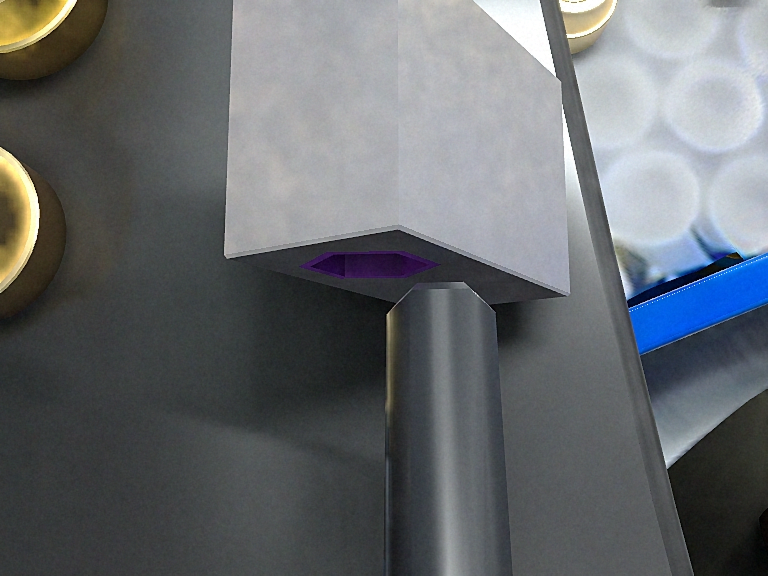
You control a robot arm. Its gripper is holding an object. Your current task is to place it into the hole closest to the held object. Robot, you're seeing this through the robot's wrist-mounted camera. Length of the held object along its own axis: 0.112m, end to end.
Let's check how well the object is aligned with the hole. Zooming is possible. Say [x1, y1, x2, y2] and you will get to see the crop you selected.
[210, 106, 680, 576]
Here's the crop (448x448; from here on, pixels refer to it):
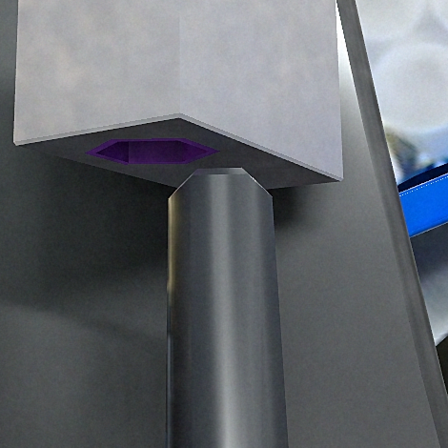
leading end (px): x=219, y=187
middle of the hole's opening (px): x=151, y=152
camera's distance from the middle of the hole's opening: 14.4 cm
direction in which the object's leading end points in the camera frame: [0.01, -0.85, 0.53]
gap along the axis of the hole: 0.008 m
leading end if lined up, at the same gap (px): x=151, y=195
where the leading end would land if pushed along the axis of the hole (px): x=219, y=141
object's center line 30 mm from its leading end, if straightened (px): x=222, y=374
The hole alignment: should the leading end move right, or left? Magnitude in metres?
left, 0.012 m
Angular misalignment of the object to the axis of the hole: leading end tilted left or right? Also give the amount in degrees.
0°
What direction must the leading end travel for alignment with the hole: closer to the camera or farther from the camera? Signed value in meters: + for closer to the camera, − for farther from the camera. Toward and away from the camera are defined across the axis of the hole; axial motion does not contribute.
-0.008
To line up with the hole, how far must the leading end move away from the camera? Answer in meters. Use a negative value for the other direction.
+0.008
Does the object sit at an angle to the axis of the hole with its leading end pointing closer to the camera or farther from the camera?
farther
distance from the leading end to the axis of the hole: 0.014 m
